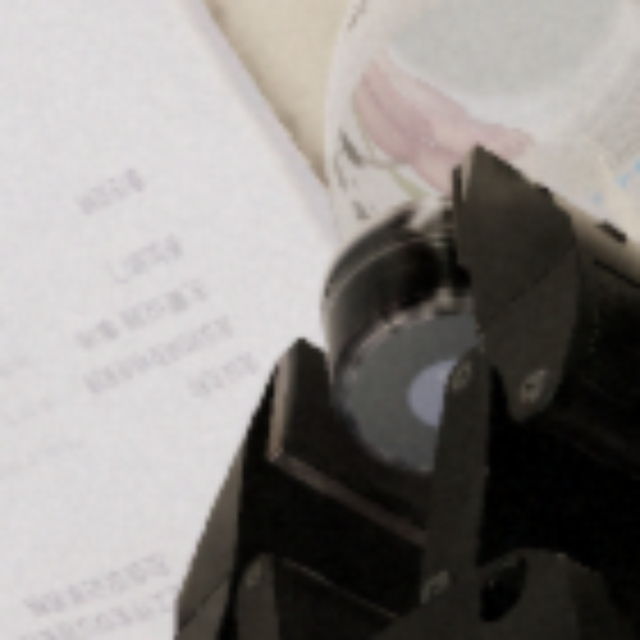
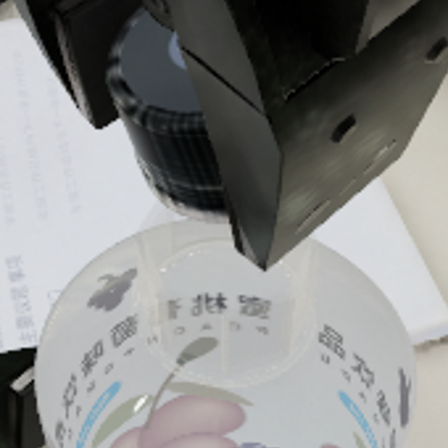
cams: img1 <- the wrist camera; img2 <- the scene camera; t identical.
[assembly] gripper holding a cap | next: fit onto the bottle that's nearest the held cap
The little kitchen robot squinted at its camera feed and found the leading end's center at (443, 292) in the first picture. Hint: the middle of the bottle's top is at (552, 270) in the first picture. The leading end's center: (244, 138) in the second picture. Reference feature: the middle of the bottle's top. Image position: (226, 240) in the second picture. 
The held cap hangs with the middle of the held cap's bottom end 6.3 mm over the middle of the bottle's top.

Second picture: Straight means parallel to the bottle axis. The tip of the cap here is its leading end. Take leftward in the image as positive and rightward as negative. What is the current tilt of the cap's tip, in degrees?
-15.1°

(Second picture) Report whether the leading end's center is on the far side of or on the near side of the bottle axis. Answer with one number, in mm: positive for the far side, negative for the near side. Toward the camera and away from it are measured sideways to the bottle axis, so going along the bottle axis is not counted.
14.2

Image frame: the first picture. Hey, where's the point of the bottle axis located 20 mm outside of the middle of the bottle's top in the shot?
(563, 333)

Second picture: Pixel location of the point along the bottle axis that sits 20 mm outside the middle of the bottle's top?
(227, 148)

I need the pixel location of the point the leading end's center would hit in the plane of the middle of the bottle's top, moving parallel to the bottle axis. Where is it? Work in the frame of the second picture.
(243, 166)

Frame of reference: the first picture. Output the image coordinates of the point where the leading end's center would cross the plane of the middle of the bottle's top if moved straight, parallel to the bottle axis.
(443, 273)
